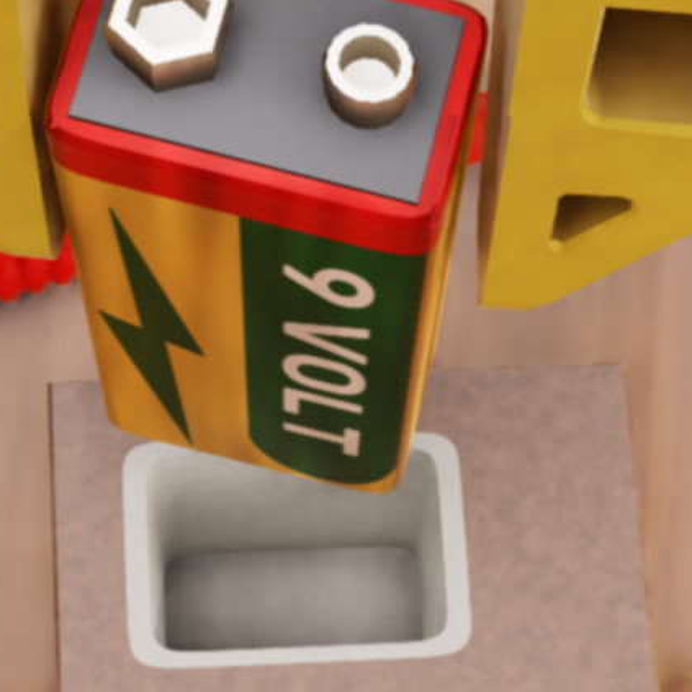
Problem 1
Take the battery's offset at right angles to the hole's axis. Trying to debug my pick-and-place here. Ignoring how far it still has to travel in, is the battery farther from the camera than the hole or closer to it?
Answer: Farther
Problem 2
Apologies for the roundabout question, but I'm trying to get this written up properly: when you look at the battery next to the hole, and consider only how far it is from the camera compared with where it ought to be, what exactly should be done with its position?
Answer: Move it closer to the camera
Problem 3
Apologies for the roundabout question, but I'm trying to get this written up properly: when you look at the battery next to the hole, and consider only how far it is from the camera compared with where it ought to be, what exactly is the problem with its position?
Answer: It's too far from the camera
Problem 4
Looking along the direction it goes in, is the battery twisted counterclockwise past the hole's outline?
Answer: No.
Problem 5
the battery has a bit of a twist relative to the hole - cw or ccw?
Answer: cw
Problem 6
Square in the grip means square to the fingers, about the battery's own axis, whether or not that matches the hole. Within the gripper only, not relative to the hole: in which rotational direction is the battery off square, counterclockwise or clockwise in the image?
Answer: Clockwise
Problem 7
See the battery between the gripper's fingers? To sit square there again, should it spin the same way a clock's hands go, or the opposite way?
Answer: It should spin the opposite way to a clock's hands, by 9.5°.
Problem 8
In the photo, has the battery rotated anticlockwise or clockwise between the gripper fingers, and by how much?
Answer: It has rotated 9.5° clockwise between the fingers.
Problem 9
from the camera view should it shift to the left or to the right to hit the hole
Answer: to the right
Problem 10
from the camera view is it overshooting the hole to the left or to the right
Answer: to the left
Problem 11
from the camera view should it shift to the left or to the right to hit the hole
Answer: to the right
